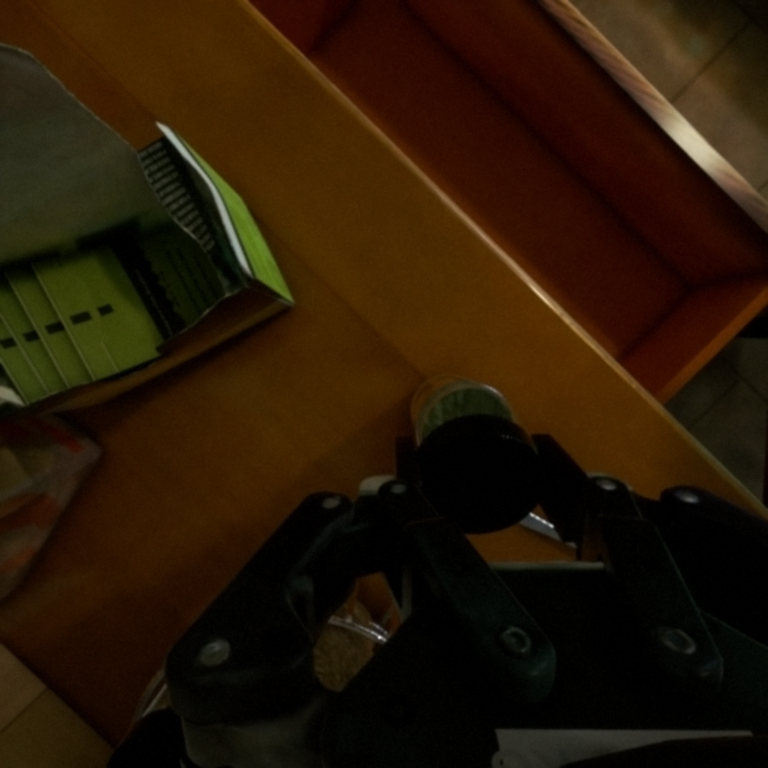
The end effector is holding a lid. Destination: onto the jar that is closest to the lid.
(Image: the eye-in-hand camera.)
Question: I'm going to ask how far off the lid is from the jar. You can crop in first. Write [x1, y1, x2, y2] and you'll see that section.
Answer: [380, 310, 600, 530]
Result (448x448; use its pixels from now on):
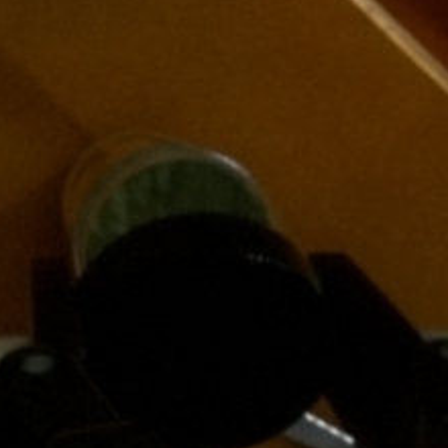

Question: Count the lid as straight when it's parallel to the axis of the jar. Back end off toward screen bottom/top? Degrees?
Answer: Toward screen bottom, 25°

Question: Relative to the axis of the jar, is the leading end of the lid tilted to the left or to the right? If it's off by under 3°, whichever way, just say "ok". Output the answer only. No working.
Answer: ok

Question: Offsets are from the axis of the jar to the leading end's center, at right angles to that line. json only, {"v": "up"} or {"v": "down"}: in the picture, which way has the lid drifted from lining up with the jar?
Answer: {"v": "down"}

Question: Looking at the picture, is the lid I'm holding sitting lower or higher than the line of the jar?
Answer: lower

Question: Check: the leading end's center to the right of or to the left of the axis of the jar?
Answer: left

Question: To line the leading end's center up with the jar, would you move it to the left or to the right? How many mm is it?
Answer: 1 mm right
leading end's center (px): (192, 317)
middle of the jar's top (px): (179, 250)
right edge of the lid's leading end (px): (318, 316)
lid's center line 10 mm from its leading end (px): (202, 354)
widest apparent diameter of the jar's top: 184 px
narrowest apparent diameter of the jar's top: 177 px
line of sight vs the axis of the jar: 13°
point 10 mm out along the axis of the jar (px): (187, 259)
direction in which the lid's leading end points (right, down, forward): [0.01, -0.48, 0.88]

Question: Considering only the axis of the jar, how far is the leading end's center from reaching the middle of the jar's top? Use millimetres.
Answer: Unclear when looking along the axis: roughly 7 to 27 mm. A look from the side would help.
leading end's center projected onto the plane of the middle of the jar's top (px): (173, 290)
